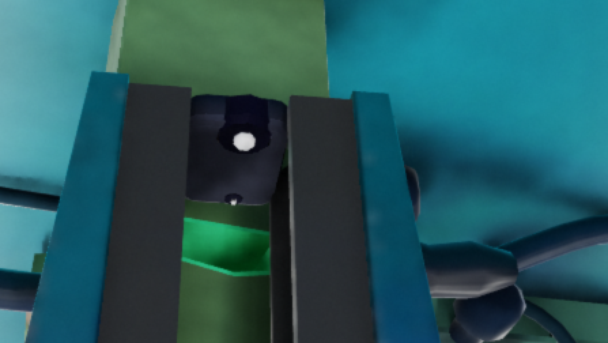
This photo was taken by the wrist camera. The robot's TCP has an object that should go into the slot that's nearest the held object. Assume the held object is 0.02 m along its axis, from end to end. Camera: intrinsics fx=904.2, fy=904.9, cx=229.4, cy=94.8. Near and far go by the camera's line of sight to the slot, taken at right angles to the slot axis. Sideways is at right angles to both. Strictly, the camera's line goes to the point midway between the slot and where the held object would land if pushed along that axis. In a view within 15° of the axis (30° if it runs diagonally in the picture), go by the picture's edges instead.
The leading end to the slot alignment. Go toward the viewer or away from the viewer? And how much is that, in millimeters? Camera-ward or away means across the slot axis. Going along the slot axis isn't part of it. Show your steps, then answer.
Leading end at x=225, y=194, slot at x=225, y=249
Gap along the axis ≈ 5.4 mm
Pushed straight in, it lands at x=214, y=214
Its miss has a component of 24.2 px away from the viewer
Scale that way ≈ 6.09 px/mm
Offset = 24.2 / 6.09 = 4.0 mm
Final answer: Toward, 4.0 mm

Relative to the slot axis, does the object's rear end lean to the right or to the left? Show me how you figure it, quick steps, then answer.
Leading end at x=225, y=194
10 mm back along its center line: x=232, y=151
If it were straight, that would be at x=247, y=154
The difference has a component of 14.3 px to the left
At about 7.85 px/mm, that's 14.3 / 7.85 = 1.8 mm
Its rear end leans asin(1.8 / 10) = 10° that way, so its leading end points to the right
Final answer: Left
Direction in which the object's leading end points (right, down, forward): [-0.10, 0.63, 0.77]
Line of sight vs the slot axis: 32°
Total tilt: 11°
